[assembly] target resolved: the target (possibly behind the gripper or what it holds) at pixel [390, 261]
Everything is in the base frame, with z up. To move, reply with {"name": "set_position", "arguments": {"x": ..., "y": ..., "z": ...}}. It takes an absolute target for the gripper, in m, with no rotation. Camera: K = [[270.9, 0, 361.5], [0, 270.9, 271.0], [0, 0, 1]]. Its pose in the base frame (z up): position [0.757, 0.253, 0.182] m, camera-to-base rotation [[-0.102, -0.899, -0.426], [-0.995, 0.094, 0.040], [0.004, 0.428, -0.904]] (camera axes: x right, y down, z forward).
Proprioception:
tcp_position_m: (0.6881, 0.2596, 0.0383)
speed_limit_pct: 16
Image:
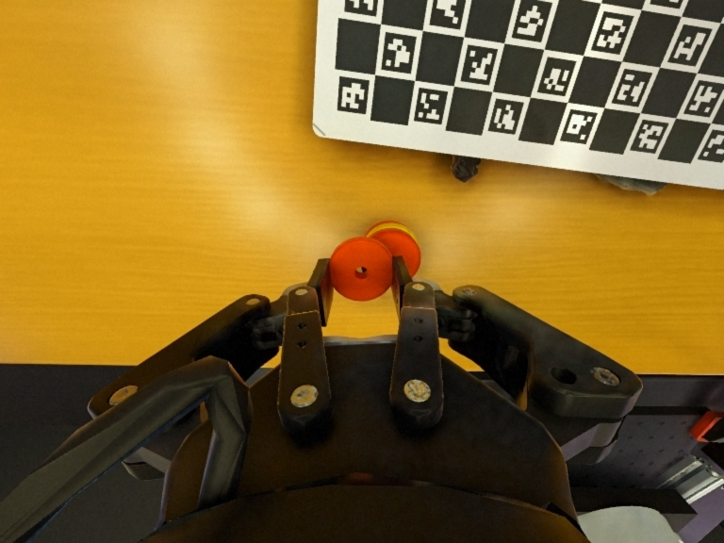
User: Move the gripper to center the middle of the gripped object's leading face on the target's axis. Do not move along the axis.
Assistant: {"name": "set_position", "arguments": {"x": 0.6864, "y": 0.2417, "z": 0.0383}}
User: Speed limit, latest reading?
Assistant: 16%
